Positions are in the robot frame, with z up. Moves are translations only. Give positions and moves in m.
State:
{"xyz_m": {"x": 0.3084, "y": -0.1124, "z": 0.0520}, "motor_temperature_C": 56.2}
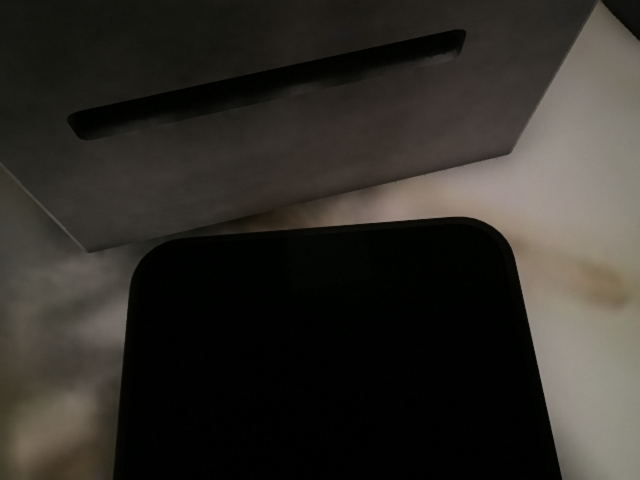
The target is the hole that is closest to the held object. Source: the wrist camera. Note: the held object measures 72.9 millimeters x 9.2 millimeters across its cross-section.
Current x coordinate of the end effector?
0.3084
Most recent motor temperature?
56.2 C
